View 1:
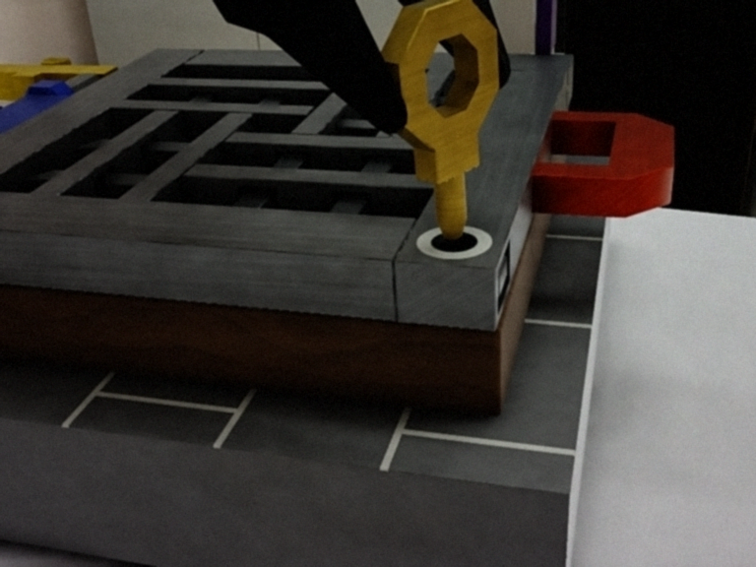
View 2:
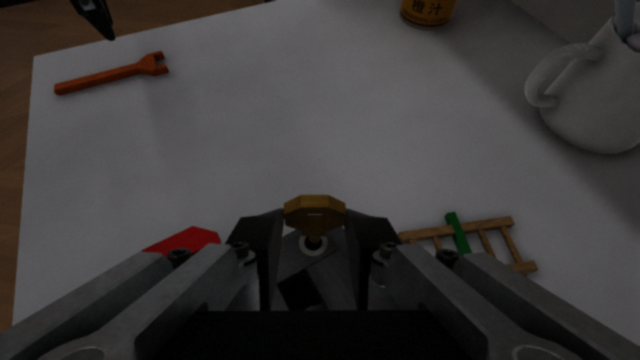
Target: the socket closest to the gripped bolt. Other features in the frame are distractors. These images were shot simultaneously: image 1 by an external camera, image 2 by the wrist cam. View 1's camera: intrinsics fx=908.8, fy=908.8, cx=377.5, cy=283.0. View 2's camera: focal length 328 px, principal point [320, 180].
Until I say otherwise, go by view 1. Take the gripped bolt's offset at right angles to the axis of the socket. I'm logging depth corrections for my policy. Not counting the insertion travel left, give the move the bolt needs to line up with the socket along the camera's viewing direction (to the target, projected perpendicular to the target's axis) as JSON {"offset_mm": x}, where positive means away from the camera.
{"offset_mm": 0.9}
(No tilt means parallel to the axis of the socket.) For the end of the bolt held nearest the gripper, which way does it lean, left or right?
left
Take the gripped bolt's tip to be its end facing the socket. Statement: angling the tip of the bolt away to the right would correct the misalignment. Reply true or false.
false
